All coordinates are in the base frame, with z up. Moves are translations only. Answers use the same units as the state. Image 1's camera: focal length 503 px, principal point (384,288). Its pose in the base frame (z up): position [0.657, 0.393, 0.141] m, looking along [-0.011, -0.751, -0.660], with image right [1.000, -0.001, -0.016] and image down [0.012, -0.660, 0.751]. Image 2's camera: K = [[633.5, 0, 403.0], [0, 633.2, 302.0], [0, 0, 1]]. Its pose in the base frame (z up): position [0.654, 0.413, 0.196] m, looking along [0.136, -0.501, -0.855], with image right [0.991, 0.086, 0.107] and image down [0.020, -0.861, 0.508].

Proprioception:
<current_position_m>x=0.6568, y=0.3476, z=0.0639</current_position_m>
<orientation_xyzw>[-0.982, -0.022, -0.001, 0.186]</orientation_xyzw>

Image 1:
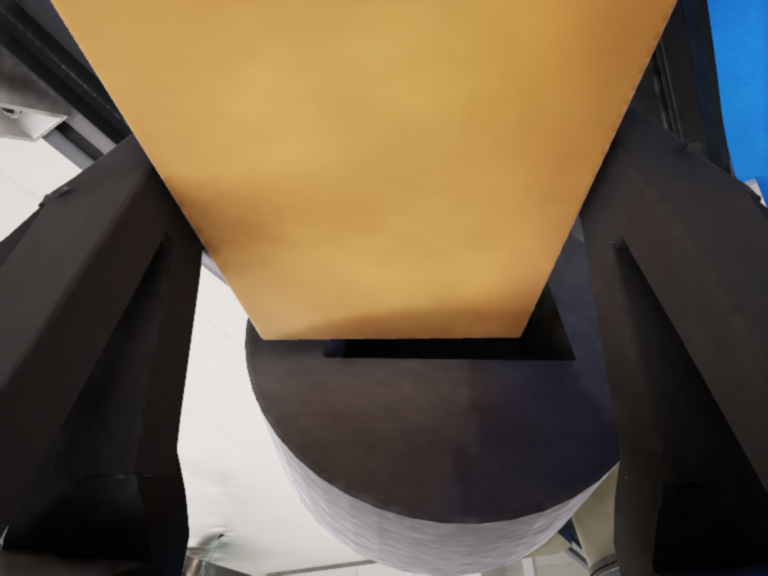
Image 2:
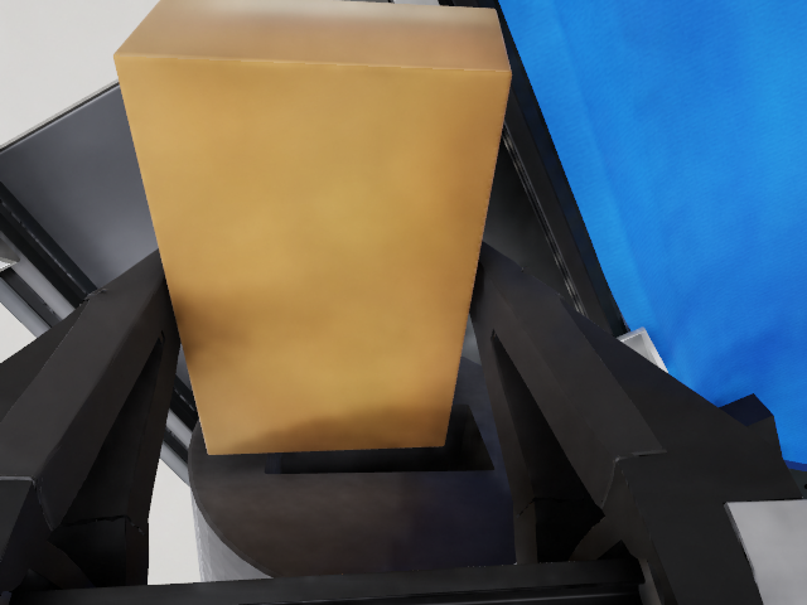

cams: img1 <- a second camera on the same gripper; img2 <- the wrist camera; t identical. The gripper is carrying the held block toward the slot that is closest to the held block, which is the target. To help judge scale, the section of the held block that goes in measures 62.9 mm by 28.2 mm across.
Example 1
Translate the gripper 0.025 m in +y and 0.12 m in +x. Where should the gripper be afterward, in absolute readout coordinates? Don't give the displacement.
x=0.7768, y=0.3726, z=0.0639
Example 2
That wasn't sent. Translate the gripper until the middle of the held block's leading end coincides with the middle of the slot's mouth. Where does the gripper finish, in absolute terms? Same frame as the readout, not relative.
x=0.6717, y=0.3376, z=0.0638
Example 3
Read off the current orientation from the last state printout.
[-0.982, -0.022, -0.001, 0.186]
